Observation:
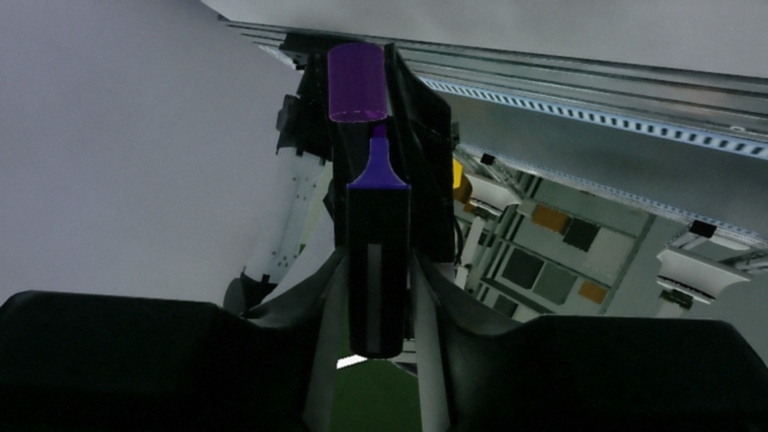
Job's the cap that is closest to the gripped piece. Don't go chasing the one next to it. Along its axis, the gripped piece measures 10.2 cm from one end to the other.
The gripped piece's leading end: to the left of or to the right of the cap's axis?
Right
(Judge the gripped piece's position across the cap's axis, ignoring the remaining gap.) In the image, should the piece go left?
Yes
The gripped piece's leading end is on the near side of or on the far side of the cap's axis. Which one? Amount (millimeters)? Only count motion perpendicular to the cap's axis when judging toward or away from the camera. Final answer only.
Near side, 12.9 mm
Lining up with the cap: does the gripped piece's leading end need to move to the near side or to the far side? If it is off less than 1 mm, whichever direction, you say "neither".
Far side
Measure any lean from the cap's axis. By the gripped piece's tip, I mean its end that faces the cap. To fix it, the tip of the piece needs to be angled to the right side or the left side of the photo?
It needs to be angled to the left side.
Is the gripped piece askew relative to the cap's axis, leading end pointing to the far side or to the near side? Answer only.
Near side
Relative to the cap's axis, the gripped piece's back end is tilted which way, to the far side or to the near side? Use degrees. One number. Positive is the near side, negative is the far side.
-5
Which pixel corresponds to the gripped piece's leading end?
(379, 123)
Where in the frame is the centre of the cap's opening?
(358, 116)
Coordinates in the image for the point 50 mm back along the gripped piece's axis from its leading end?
(377, 239)
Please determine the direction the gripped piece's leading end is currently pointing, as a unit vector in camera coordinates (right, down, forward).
[0.02, -1.00, -0.07]
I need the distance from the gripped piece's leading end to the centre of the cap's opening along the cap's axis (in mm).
7.1 mm
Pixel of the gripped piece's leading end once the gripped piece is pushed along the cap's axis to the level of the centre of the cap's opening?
(379, 107)
